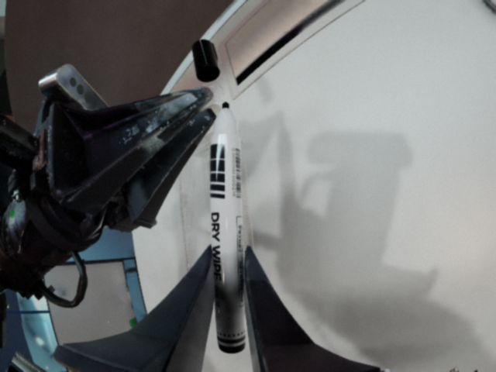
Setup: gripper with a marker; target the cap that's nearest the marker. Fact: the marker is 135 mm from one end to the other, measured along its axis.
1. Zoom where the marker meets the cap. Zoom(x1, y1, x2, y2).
zoom(140, 40, 280, 180)
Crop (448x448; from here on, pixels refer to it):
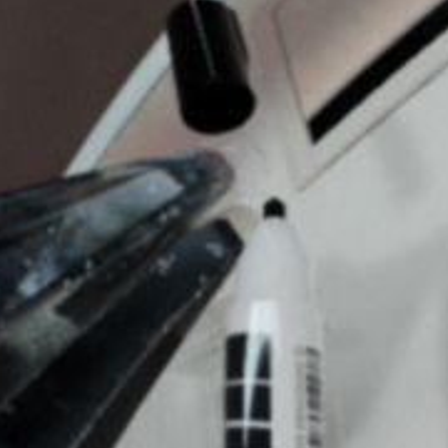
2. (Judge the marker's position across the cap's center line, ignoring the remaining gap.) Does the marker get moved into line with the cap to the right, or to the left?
left
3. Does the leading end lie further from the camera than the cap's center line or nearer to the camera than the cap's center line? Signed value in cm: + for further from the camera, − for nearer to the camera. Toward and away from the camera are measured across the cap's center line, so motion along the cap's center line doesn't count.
0.09
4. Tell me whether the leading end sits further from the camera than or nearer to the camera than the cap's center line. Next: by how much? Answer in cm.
Further, 0.09 cm
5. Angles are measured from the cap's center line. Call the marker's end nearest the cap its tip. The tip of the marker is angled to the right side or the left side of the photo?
It is angled to the right side.
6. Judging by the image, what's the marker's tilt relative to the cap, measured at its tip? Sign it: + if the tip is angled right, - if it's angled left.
13°
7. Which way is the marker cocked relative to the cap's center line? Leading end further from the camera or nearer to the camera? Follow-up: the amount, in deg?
Nearer, 8°
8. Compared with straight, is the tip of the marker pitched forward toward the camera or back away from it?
The tip is pitched forward toward the camera.
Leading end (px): (274,196)
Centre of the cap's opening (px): (218,108)
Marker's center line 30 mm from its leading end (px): (273,357)
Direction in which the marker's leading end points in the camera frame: [-0.03, -0.99, 0.16]
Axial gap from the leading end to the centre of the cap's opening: 2.58 cm
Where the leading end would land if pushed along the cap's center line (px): (249,103)
